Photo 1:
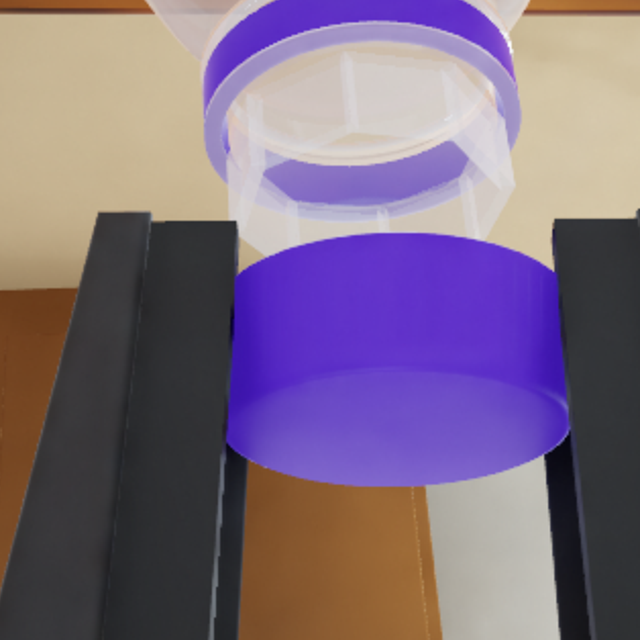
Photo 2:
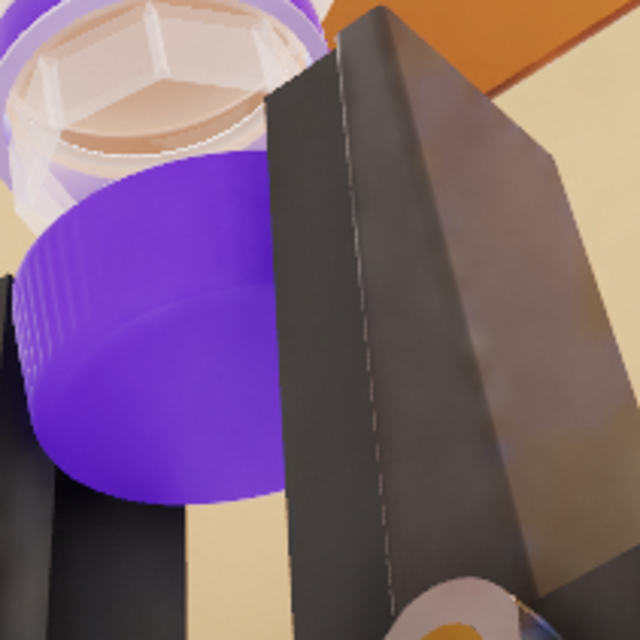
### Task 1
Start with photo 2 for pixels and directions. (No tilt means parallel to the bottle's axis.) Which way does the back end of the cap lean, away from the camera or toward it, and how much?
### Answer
Away from the camera, 7 degrees.

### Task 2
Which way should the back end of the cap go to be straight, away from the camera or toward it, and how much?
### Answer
Toward the camera, 7 degrees.

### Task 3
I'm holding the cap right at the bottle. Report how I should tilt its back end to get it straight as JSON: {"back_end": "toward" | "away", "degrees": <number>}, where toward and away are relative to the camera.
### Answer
{"back_end": "toward", "degrees": 7}

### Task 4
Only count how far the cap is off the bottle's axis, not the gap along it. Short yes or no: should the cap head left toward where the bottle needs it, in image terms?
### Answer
Yes

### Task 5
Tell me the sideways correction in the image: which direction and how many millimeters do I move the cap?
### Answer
Left, 1.5 mm
